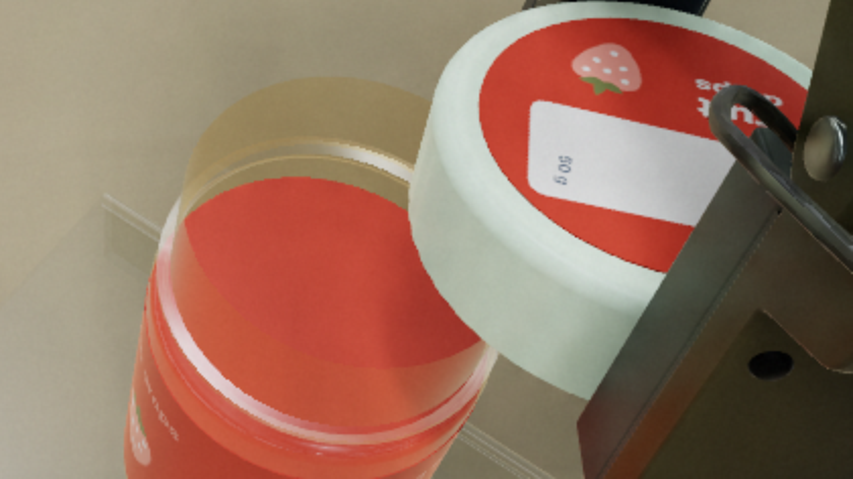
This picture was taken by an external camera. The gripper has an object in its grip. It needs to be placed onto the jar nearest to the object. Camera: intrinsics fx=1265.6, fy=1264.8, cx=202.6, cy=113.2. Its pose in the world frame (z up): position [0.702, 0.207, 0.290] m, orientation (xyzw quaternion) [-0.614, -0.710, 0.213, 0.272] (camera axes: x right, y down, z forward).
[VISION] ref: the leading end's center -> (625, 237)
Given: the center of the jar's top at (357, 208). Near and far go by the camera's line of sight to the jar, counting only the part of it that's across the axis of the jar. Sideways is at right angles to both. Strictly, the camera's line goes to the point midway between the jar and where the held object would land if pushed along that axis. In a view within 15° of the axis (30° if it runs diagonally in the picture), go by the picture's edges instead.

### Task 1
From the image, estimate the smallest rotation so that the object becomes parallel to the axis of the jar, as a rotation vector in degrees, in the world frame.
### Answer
[-4, 7, 0]
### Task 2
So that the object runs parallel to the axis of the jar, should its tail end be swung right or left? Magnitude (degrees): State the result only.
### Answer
6.6° right
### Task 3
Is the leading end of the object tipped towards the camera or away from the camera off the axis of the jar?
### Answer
Towards
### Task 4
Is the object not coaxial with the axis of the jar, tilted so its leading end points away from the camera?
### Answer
No
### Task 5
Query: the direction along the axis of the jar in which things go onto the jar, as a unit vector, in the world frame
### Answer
[0.00, 0.00, -1.00]
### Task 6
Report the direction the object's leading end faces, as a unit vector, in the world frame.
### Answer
[0.13, 0.07, -0.99]
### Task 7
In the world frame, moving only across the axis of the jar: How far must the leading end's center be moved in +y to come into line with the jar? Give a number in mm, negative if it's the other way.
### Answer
-32.4
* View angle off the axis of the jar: 38.2°
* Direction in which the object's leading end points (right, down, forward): [-0.07, 0.74, 0.67]
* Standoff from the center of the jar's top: 9.5 mm
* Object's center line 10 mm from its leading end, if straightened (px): (656, 190)
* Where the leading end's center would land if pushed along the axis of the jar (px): (598, 277)
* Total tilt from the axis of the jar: 8.4°
